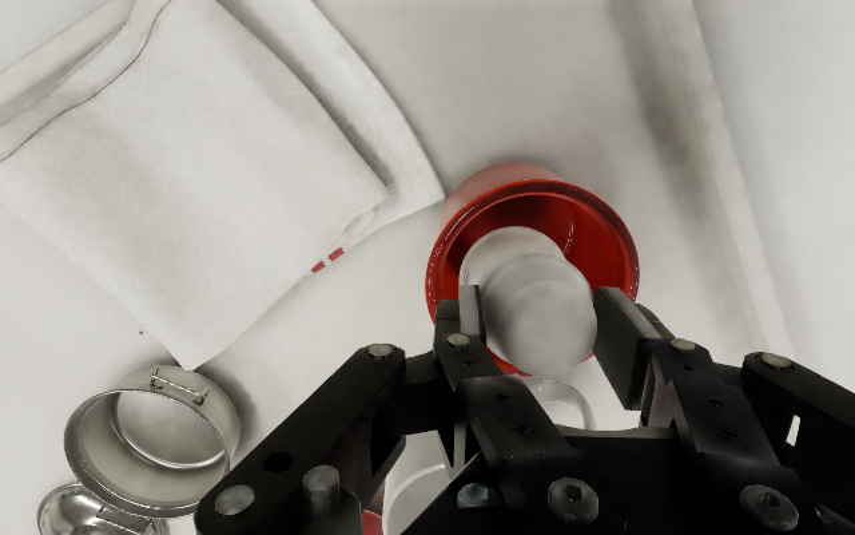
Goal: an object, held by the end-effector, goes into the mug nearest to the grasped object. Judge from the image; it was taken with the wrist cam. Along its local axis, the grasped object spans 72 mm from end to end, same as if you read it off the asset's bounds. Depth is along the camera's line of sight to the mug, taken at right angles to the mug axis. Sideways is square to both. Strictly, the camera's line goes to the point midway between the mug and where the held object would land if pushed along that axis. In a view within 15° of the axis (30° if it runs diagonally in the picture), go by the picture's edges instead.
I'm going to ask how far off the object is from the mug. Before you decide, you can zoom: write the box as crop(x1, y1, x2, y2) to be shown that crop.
crop(300, 85, 750, 535)
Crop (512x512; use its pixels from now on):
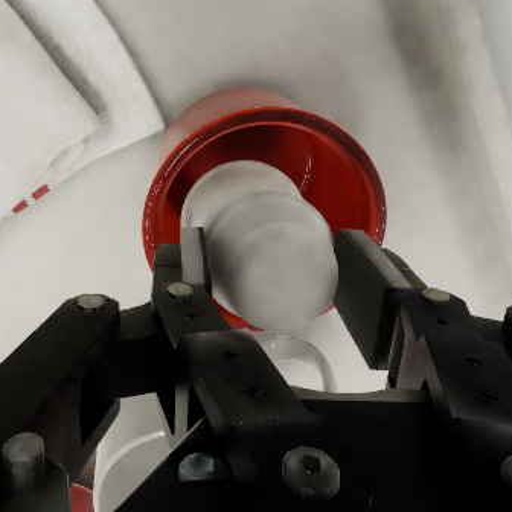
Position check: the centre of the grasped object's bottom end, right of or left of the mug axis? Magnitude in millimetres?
5.7 mm left
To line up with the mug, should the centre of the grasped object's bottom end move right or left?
Right
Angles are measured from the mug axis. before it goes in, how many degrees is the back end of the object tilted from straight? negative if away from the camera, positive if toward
+11°
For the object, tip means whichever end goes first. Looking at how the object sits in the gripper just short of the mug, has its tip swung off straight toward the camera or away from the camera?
Its tip has swung 11° away from the camera.
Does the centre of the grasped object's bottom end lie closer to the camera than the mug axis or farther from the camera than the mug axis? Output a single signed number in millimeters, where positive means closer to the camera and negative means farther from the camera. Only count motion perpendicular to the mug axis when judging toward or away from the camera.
7.8
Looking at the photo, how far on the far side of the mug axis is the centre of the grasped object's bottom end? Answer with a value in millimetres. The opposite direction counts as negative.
-7.8
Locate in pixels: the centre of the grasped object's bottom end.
(242, 222)
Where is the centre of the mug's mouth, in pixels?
(262, 229)
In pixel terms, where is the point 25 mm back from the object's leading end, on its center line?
(253, 237)
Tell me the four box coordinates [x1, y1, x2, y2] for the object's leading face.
[180, 160, 305, 281]
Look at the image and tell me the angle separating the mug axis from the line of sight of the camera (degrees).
26
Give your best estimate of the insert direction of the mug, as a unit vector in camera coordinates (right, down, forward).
[0.01, -0.37, 0.93]
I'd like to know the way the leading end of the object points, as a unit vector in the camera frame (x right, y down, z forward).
[0.02, -0.18, 0.98]
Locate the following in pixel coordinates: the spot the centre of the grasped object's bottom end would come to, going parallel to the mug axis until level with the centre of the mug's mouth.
(241, 217)
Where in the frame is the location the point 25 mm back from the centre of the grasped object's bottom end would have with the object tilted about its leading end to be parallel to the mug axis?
(253, 252)
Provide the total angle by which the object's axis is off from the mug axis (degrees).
11
